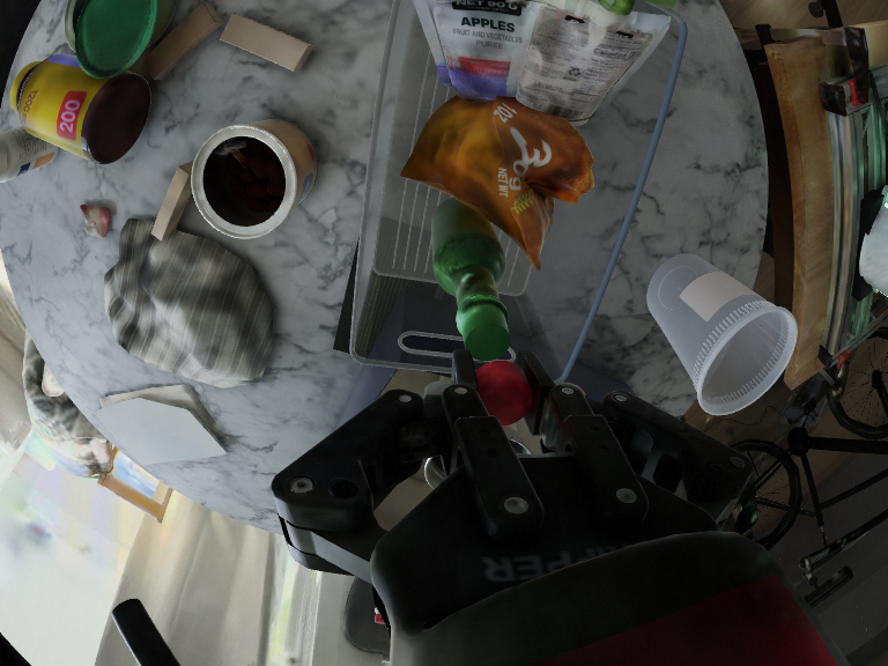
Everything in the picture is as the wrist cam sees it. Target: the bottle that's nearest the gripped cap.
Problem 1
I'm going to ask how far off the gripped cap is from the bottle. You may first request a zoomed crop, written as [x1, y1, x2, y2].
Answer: [410, 310, 540, 440]
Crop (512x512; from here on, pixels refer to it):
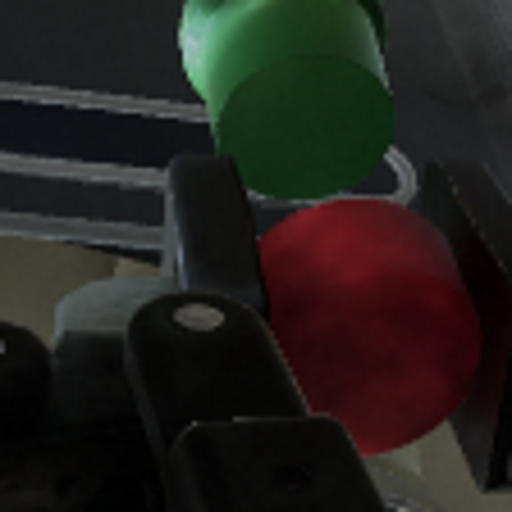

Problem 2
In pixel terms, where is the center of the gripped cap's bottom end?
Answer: [344, 292]

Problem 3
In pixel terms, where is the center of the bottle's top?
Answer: [305, 131]

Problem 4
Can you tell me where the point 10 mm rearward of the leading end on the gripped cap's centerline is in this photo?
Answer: [361, 350]

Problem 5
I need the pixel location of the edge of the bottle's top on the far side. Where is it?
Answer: [321, 200]

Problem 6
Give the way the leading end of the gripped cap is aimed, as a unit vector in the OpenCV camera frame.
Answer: [-0.06, -0.46, 0.88]

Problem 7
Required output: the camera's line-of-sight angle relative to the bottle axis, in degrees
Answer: 37

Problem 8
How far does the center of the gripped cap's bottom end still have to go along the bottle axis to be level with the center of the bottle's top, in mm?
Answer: 23.0 mm

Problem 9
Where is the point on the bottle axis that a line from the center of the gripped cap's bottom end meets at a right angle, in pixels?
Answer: [335, 261]

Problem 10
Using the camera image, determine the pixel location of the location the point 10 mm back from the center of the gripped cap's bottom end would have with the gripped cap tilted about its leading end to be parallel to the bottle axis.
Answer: [358, 358]

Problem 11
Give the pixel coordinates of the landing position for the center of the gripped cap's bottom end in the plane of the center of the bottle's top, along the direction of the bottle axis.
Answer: [314, 161]

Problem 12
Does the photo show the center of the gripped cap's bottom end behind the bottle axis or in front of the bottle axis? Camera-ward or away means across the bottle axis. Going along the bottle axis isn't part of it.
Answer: behind

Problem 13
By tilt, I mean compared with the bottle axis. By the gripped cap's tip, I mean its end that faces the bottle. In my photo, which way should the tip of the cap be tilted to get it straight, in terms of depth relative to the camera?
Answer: Toward the camera

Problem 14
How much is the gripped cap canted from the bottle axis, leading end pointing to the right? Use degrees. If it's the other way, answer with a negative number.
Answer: -3
